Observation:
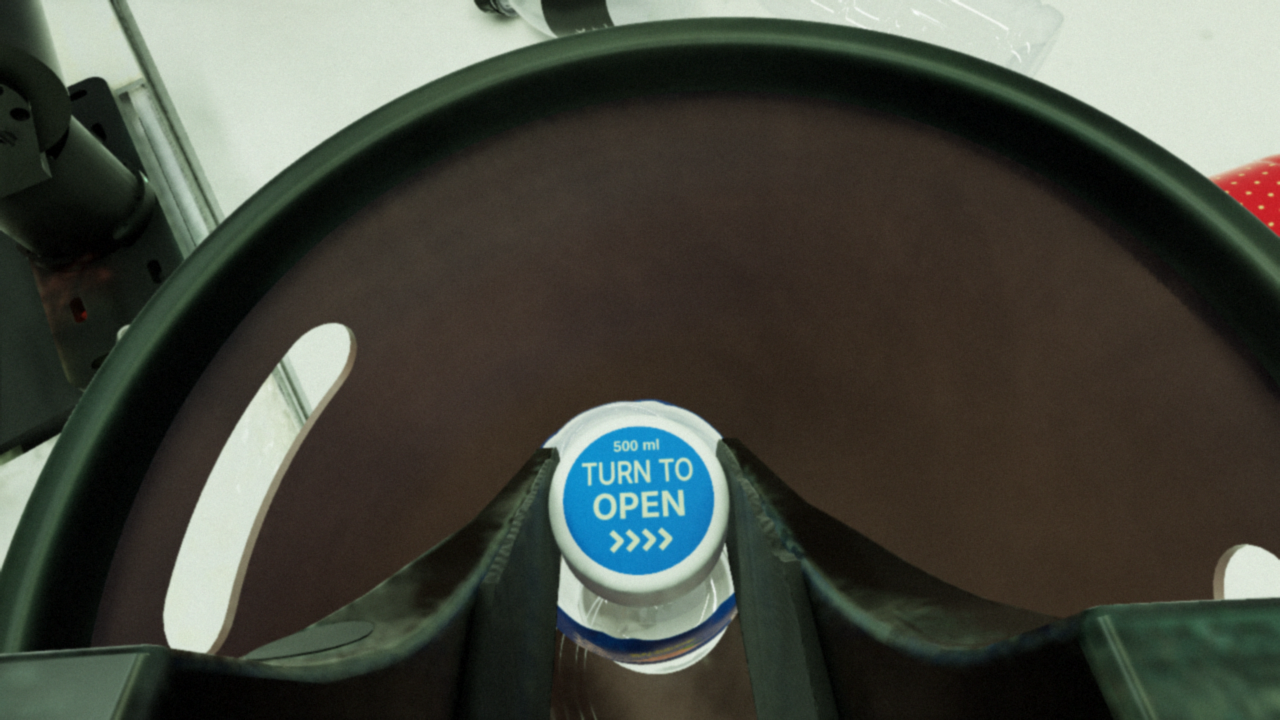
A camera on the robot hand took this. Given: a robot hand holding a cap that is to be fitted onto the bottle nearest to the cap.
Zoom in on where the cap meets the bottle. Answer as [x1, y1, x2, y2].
[480, 340, 850, 710]
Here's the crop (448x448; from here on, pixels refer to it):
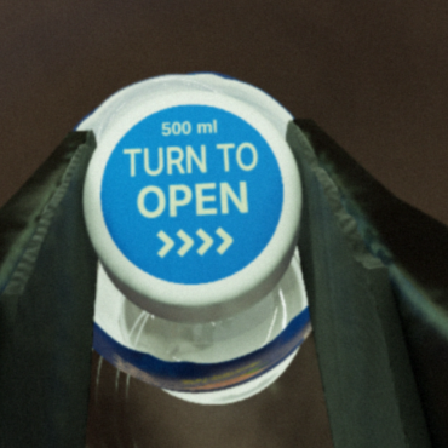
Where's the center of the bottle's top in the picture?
[172, 149]
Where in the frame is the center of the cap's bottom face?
[195, 216]
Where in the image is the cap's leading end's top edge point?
[195, 117]
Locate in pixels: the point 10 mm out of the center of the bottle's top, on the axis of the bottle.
[167, 129]
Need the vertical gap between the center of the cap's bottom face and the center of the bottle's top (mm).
1.3 mm
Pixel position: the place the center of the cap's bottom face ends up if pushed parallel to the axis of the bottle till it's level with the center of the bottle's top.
[196, 218]
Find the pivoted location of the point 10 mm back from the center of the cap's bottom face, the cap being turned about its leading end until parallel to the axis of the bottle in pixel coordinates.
[191, 200]
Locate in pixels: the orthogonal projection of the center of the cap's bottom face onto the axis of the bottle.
[172, 146]
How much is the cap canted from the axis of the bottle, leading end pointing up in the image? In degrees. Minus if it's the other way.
-0.5
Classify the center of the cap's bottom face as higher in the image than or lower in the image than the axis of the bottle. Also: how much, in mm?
Lower, 10.8 mm
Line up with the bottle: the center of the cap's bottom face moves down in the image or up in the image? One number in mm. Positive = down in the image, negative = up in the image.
-10.8
